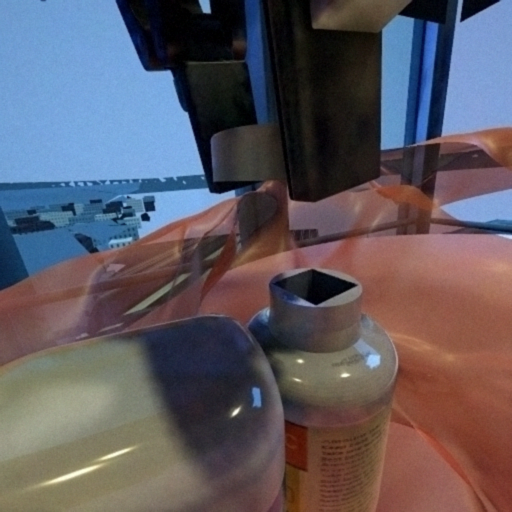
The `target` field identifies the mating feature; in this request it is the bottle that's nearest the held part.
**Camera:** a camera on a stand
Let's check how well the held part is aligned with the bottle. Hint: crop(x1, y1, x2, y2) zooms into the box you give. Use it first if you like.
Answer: crop(180, 110, 440, 370)
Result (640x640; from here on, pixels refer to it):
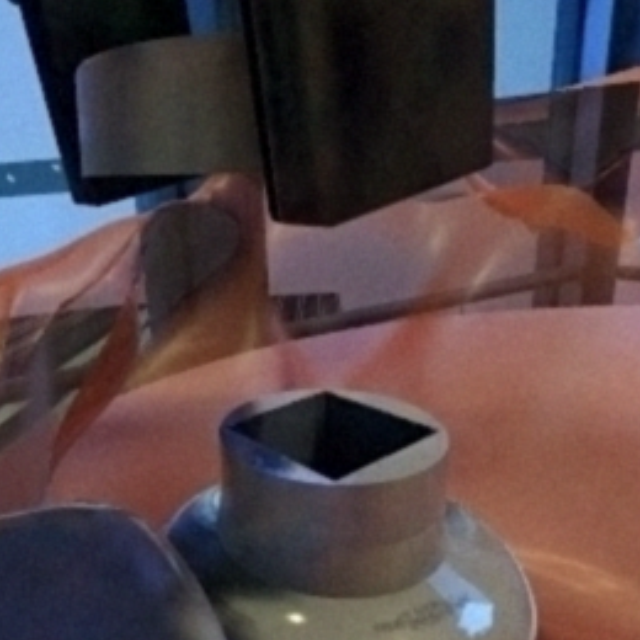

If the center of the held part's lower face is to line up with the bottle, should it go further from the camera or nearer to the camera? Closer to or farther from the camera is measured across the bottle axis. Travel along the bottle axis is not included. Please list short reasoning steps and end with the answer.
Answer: Bottom at (249, 172), bottle at (329, 428)
Gap along the axis ≈ 35.2 mm
Pushed straight on, it lands at (256, 439)
Its miss has a component of 12.6 px nearer to the camera
Scale that way ≈ 3.08 px/mm
Offset = 12.6 / 3.08 = 4.1 mm
Answer: further

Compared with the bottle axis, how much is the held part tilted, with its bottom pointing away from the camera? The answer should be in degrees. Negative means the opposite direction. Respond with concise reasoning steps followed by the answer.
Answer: If it were straight, the held part would be seen about 89° from end-on
It's seen about 90° from end-on
Its rear end leans 90 - 89 = 1° further from the camera, so its bottom points nearer to the camera
Answer: -1

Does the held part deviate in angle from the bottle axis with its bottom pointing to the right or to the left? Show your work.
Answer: Bottom at (249, 172)
10 mm back along its center line: (250, 80)
If it were straight, that would be at (247, 80)
The difference has a component of 3.5 px to the right
At about 8.81 px/mm, that's 3.5 / 8.81 = 0.4 mm
Its rear end leans asin(0.4 / 10) = 2° that way, so its bottom points to the left
Answer: left
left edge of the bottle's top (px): (218, 426)
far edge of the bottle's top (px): (323, 388)
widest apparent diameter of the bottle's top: 231 px
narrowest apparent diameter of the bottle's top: 95 px
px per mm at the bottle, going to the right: 7.3
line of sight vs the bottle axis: 65°
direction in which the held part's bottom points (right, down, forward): [0.02, 0.95, 0.30]
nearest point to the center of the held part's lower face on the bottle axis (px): (332, 166)
